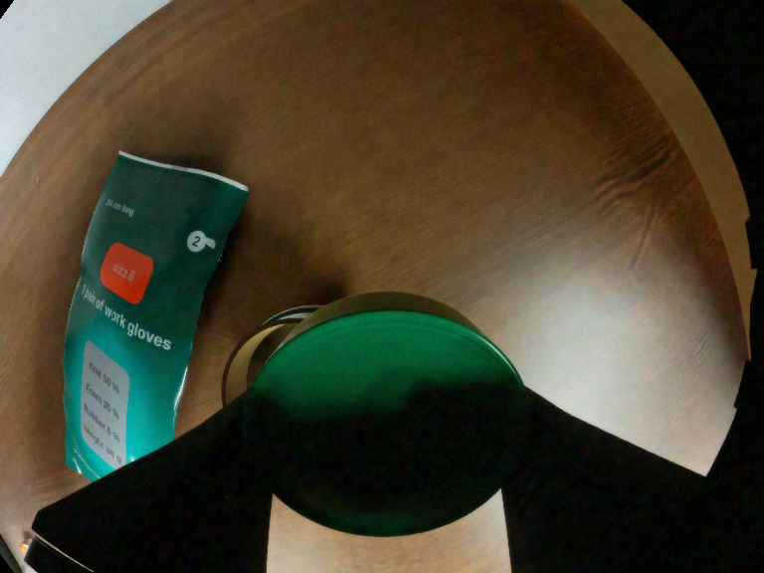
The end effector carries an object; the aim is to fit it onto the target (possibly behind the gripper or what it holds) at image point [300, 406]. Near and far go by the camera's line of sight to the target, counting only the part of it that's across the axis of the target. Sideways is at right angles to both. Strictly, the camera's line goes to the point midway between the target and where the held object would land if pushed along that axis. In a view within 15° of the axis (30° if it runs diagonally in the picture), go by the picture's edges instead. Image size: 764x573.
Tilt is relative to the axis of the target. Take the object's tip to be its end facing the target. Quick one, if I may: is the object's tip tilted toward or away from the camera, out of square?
Toward
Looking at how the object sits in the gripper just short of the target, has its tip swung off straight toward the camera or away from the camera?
Its tip has swung 11.8° toward the camera.
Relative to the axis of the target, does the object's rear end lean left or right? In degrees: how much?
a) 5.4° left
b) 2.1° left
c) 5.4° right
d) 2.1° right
c
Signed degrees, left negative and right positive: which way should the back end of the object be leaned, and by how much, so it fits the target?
-5.4°
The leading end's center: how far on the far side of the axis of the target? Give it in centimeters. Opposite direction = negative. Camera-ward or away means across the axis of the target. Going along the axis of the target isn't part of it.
-1.46
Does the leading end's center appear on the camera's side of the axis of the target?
yes
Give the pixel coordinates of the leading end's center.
[385, 408]
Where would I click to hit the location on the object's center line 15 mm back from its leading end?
[387, 441]
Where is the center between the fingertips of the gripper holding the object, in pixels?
[386, 396]
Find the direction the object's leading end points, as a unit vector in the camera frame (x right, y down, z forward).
[-0.02, -0.18, 0.98]
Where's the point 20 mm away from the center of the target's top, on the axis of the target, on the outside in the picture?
[283, 428]
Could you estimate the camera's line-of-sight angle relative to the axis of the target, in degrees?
23.7
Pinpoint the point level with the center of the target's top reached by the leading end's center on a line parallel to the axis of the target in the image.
[385, 393]
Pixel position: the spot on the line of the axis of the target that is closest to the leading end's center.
[289, 421]
